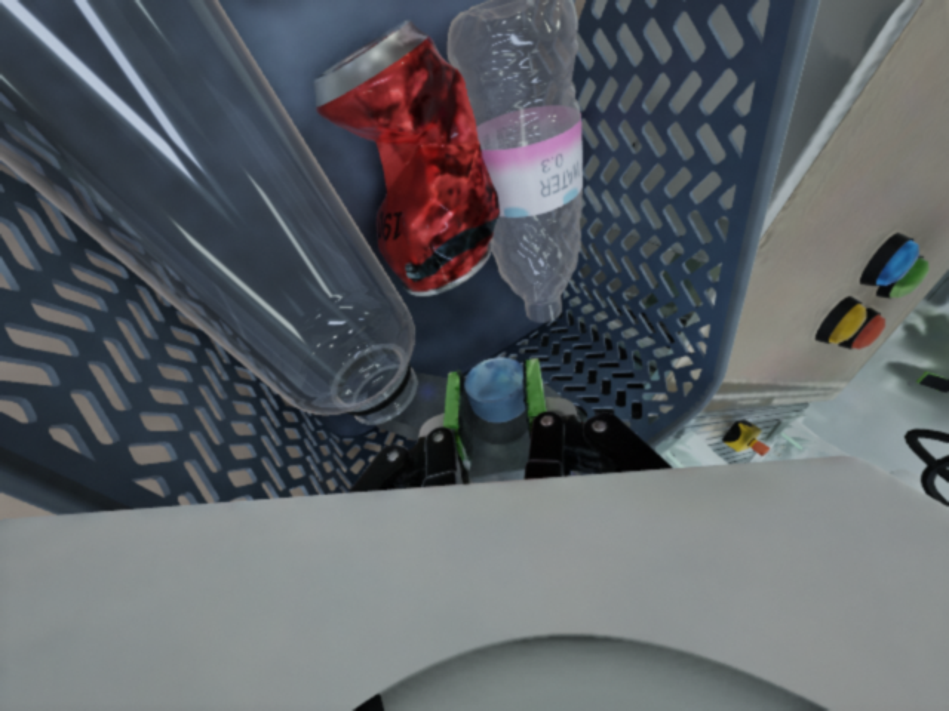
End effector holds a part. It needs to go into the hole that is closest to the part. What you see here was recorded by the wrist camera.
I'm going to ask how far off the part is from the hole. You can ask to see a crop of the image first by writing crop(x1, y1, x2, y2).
crop(430, 350, 580, 500)
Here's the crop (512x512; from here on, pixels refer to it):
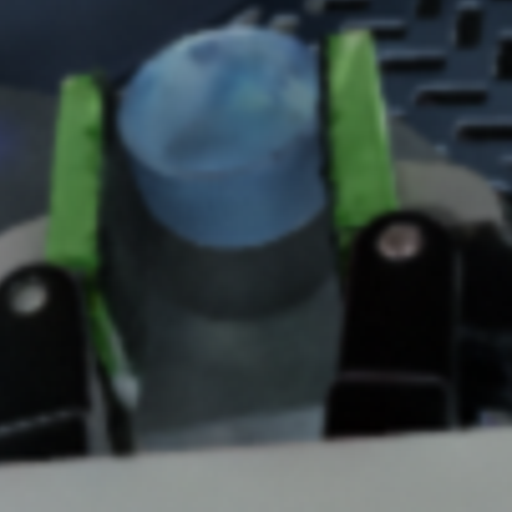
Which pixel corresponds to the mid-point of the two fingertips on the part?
(230, 106)
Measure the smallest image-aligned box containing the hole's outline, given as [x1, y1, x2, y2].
[140, 149, 351, 320]
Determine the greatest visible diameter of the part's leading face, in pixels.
197
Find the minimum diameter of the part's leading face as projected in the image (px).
145
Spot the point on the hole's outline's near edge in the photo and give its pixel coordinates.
(267, 316)
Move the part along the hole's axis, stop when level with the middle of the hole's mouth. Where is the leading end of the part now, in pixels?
(266, 258)
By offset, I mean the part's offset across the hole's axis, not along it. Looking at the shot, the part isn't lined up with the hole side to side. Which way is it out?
Right
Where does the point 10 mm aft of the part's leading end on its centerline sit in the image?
(231, 129)
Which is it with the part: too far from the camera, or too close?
Too close to the camera, 6.7 mm.
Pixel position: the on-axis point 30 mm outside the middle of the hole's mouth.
(208, 107)
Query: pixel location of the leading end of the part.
(243, 174)
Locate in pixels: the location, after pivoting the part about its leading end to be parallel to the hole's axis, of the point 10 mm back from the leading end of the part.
(231, 130)
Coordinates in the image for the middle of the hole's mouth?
(243, 230)
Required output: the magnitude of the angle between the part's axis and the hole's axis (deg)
1
